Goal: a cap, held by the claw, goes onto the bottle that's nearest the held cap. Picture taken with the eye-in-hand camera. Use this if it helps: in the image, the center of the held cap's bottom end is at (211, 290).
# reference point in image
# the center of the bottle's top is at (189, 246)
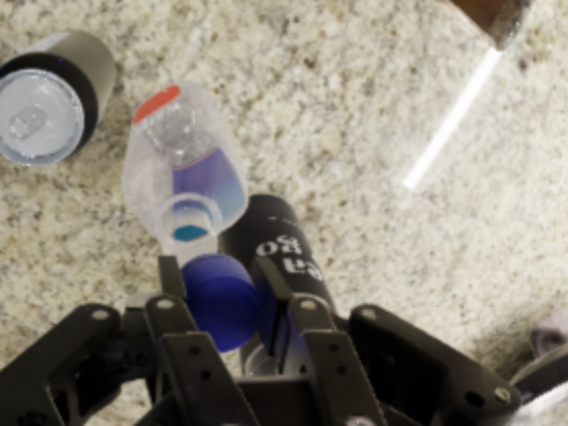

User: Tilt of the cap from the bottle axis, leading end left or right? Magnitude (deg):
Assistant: Left, 6.5°
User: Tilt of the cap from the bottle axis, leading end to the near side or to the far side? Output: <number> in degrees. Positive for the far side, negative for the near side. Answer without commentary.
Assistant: +13.9
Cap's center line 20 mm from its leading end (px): (220, 315)
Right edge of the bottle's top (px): (218, 243)
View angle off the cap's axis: 27.6°
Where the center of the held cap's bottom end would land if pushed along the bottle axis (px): (205, 241)
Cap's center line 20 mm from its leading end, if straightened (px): (214, 326)
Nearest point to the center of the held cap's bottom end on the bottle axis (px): (193, 295)
